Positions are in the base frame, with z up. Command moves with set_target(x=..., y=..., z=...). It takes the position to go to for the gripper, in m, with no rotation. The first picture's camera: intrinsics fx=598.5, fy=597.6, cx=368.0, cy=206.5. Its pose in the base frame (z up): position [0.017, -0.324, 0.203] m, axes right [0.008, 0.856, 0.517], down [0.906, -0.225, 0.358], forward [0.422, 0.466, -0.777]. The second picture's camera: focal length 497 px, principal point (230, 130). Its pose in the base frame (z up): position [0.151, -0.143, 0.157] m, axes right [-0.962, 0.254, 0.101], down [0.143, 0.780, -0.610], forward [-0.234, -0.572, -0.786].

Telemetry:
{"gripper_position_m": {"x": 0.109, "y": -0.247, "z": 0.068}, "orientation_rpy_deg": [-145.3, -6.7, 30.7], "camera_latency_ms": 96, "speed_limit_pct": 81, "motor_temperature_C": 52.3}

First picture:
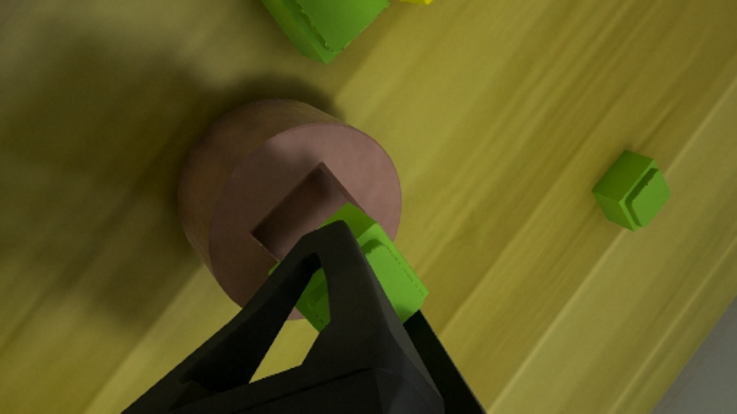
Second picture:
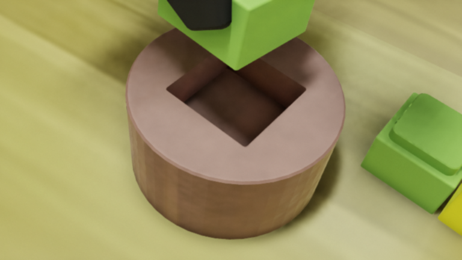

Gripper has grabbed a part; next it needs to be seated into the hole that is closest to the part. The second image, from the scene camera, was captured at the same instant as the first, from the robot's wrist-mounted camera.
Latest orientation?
[-145.3, -6.7, 30.7]
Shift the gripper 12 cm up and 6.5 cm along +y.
set_target(x=0.109, y=-0.182, z=0.188)
